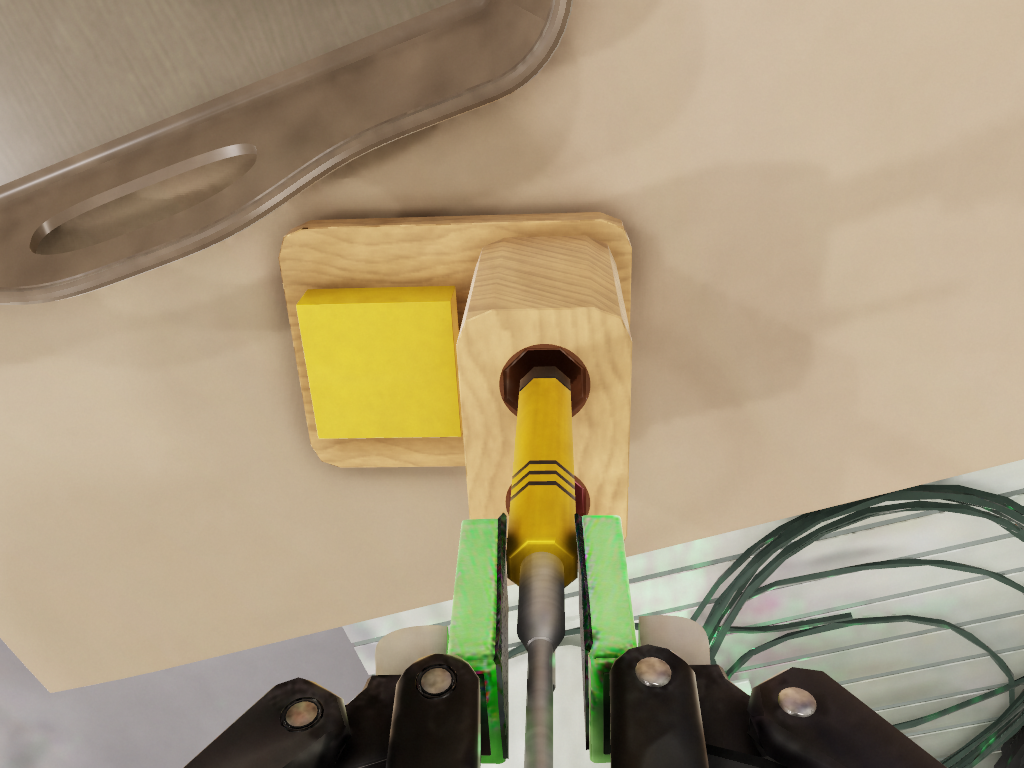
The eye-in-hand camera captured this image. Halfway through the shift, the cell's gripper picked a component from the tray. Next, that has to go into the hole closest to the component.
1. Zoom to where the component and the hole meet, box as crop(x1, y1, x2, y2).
crop(450, 310, 690, 550)
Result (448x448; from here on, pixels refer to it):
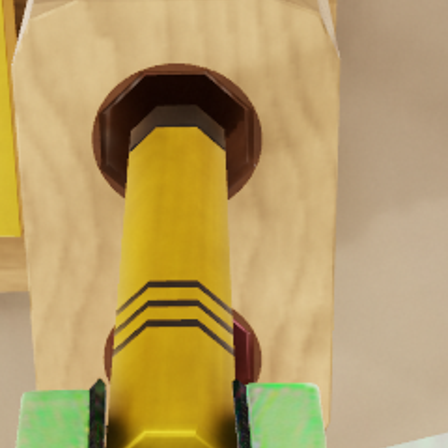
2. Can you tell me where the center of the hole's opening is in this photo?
(176, 140)
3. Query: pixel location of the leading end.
(178, 144)
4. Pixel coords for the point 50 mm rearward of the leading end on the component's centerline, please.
(174, 342)
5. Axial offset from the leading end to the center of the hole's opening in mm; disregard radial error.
4 mm
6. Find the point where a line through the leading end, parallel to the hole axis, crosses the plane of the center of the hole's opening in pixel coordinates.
(178, 131)
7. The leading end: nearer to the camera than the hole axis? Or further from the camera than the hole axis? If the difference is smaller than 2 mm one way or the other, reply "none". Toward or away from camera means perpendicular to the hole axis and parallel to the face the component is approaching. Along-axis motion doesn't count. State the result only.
none
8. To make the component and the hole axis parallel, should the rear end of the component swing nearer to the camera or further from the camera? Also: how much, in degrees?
Further, 1°
